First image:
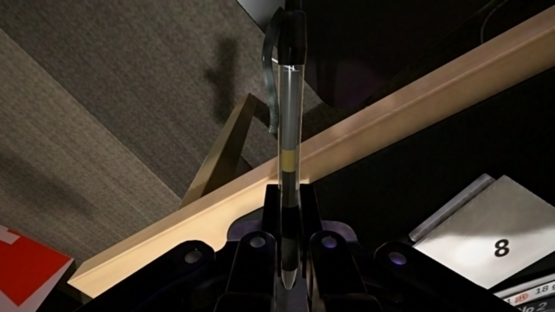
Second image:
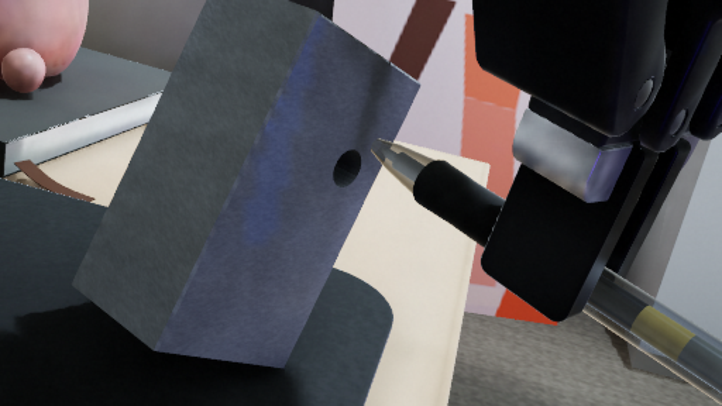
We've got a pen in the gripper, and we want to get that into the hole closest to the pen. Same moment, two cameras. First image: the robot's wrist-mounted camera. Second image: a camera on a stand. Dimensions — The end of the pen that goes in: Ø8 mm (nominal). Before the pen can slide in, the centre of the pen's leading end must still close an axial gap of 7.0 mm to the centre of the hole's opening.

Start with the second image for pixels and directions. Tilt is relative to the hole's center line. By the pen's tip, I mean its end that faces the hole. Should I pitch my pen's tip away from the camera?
Yes.
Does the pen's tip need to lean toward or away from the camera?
It needs to lean away from the camera.
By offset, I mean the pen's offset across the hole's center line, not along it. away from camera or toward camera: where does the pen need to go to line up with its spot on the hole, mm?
away from camera, 3.0 mm
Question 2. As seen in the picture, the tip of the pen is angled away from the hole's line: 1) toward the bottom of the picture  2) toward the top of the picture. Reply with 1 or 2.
2
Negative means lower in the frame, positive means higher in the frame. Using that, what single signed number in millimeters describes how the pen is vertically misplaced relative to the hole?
+7.9 mm
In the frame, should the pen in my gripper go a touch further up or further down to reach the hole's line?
down
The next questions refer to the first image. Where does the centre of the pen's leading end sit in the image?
[288, 287]
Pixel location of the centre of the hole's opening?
[288, 280]
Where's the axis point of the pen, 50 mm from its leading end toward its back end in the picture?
[289, 211]
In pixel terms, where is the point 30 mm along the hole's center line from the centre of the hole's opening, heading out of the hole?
[288, 246]
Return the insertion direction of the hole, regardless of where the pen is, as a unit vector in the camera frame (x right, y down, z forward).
[0.01, 0.87, 0.49]
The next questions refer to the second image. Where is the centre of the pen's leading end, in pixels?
[376, 145]
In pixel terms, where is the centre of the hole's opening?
[347, 168]
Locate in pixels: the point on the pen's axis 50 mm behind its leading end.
[546, 257]
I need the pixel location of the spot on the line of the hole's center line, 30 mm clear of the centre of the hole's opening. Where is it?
[443, 215]
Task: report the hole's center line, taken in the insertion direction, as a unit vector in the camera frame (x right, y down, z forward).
[-0.72, -0.37, 0.59]
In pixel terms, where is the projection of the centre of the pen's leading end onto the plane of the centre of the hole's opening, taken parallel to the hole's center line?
[354, 135]
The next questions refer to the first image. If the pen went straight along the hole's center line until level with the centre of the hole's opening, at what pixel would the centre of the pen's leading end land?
[288, 294]
